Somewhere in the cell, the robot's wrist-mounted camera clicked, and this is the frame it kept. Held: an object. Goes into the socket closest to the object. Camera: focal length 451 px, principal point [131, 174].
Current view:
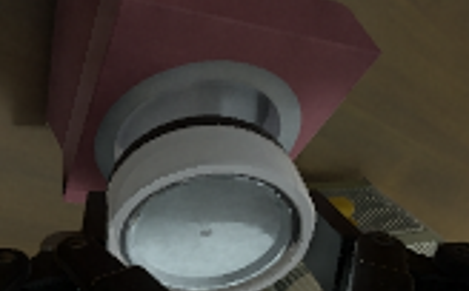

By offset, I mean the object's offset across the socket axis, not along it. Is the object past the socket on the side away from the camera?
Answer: No
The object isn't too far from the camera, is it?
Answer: No, it isn't.
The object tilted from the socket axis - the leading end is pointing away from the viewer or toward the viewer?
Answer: away
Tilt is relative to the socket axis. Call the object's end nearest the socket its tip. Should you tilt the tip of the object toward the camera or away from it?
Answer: toward
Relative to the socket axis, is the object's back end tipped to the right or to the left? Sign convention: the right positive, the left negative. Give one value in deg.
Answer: -1
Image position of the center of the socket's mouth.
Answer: [197, 145]
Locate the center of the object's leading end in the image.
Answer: [198, 191]
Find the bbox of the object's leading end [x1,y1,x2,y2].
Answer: [106, 113, 290, 250]
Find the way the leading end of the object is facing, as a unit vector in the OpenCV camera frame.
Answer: [-0.03, -0.64, 0.77]
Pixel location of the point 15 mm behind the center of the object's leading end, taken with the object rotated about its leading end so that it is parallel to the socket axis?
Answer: [205, 223]
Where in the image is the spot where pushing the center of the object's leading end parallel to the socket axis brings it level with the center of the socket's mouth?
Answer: [185, 136]
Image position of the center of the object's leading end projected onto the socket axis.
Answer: [210, 199]
